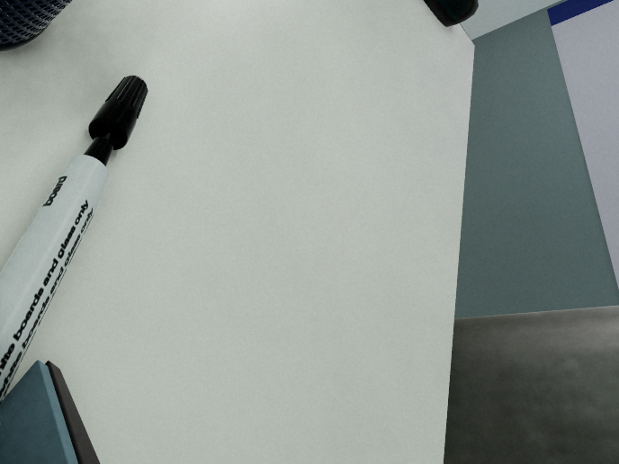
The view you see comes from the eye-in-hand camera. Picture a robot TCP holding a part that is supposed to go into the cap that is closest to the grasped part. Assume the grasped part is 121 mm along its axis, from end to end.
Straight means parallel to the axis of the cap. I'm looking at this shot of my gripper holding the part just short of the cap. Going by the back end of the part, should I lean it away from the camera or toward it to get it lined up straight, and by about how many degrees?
Away from the camera, 1.6°

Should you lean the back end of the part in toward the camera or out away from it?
away

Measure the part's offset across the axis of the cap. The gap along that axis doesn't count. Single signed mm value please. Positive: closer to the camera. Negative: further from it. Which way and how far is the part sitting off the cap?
1.6

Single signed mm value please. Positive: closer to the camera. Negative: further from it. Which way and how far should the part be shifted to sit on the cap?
-1.6

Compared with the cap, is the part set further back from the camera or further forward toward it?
Further forward
